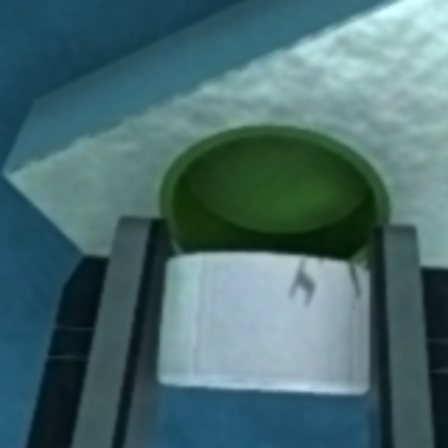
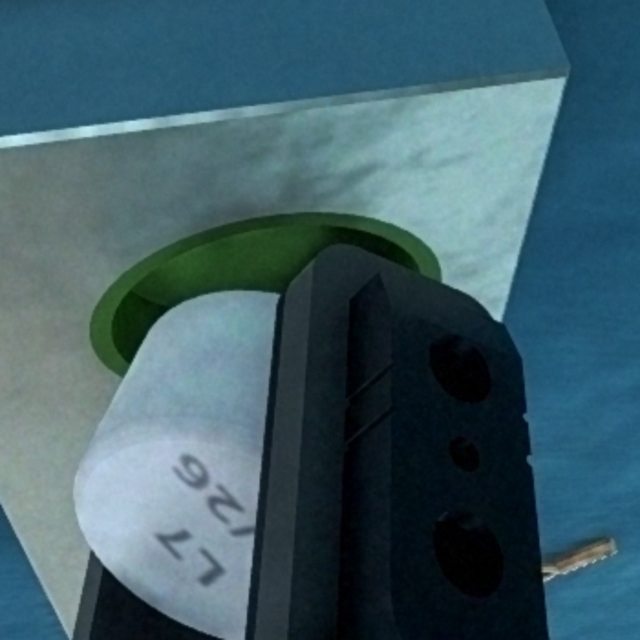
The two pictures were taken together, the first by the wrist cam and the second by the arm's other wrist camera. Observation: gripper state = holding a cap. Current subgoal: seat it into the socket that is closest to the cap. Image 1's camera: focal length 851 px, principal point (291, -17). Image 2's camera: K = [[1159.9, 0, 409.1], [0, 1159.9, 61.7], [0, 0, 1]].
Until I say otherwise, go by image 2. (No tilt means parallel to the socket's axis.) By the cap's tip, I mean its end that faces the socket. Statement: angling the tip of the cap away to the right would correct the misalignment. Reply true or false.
false
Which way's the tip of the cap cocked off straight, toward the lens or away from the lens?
Away
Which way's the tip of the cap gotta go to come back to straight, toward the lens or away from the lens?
Toward
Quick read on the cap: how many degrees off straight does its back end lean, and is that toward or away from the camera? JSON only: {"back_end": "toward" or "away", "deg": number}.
{"back_end": "toward", "deg": 19}
